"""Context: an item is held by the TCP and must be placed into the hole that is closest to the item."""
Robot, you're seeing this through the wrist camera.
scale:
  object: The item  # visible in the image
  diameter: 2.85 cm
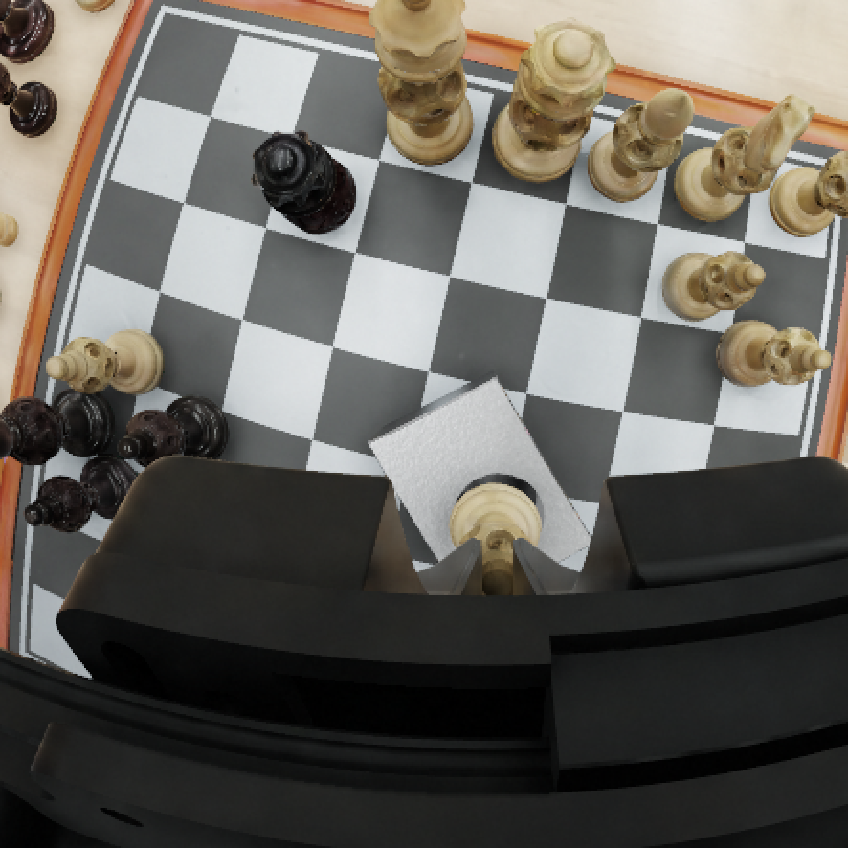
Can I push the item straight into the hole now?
Not yet. Tilt the item's rear end 4 deg farther from the camera, pivoting on its leading end. Shift the item 1.7 mm right and 0.9 mm farther from the camera. Then push it straight in.
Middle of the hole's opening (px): (499, 516)
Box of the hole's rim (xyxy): [453, 473, 544, 558]
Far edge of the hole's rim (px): (504, 558)
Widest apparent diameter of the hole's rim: 91 px
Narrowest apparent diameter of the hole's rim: 84 px
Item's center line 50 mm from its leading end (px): (496, 567)
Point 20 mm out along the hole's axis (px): (501, 532)
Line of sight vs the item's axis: 12 deg
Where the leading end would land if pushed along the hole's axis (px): (493, 514)
